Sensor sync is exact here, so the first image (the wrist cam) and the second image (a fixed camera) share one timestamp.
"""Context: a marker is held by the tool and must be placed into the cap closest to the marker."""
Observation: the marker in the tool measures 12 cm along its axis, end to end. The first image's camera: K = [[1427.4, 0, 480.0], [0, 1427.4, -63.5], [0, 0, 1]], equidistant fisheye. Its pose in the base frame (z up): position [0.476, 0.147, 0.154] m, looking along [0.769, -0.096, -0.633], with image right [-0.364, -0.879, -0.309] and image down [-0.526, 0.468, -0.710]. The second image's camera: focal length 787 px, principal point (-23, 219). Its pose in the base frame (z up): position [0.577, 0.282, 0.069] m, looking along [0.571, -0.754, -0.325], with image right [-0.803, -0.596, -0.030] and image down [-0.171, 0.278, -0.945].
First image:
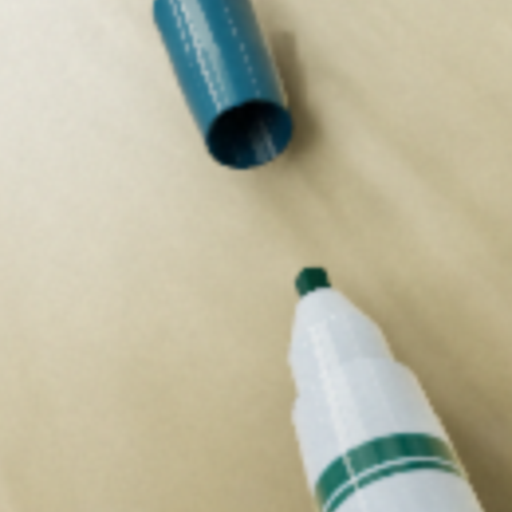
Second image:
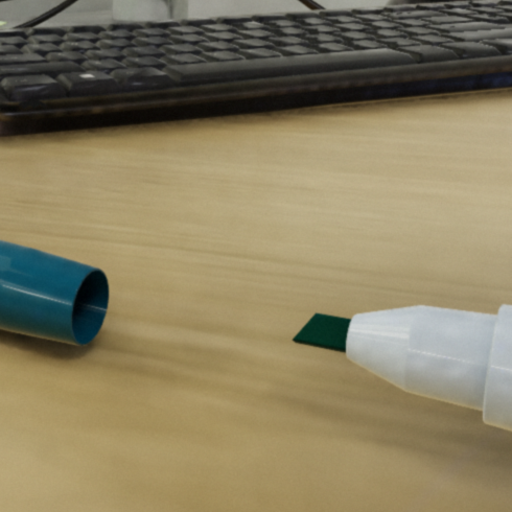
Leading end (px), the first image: (305, 272)
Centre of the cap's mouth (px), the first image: (249, 134)
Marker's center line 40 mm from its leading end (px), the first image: (391, 505)
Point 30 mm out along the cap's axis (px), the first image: (303, 272)
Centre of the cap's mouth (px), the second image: (90, 307)
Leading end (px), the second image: (295, 332)
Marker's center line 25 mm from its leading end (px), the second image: (495, 371)
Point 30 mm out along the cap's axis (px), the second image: (265, 351)
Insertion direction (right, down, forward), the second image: [-0.80, -0.16, 0.57]
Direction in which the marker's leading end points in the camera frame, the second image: [-0.79, -0.11, 0.60]
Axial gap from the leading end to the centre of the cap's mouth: 33.8 mm
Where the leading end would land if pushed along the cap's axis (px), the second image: (93, 284)
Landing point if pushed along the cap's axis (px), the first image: (243, 115)
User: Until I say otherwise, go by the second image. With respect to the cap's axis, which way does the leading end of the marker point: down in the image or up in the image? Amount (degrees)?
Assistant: Down, 2°
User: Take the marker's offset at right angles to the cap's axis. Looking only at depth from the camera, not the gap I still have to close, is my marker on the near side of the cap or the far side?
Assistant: It's on the near side.
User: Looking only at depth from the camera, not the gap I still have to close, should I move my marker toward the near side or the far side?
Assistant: Toward the far side.
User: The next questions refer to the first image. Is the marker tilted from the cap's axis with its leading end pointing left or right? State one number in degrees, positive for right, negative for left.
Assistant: 1
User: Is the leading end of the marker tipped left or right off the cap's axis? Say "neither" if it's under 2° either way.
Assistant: neither
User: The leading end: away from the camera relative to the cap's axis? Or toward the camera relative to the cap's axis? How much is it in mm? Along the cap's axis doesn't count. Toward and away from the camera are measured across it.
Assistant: Toward, 4.1 mm
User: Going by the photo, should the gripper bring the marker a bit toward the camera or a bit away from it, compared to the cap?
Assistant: A bit away from the camera, 4.1 mm.
